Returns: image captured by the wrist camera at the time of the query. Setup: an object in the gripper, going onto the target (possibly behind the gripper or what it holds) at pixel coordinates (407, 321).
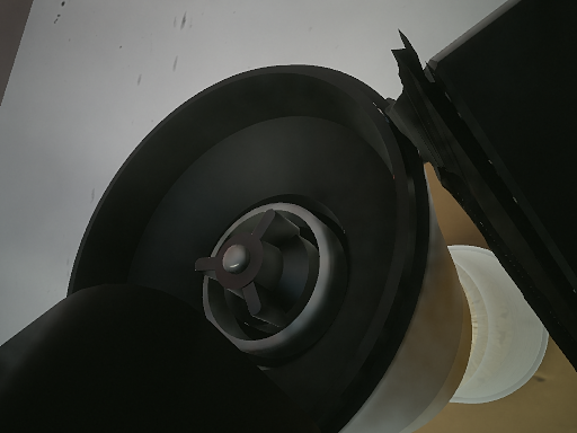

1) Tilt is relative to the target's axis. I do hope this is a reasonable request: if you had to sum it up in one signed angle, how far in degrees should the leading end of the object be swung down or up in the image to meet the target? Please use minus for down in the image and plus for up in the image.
+13°

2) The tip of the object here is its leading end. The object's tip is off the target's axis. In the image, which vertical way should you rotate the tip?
Up

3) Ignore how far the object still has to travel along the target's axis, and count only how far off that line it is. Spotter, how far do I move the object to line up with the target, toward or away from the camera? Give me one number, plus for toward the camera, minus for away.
+3.5 mm

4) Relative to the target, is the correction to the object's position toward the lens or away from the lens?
Toward the lens

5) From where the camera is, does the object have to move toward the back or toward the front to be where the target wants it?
front

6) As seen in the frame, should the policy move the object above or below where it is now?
Above

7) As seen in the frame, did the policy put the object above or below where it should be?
Below

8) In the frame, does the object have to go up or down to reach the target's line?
It has to go up in the frame.

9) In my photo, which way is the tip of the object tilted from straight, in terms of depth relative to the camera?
Toward the camera

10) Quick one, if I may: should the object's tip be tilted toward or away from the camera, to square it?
Away

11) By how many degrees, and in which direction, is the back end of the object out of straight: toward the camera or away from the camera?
3°, away from the camera
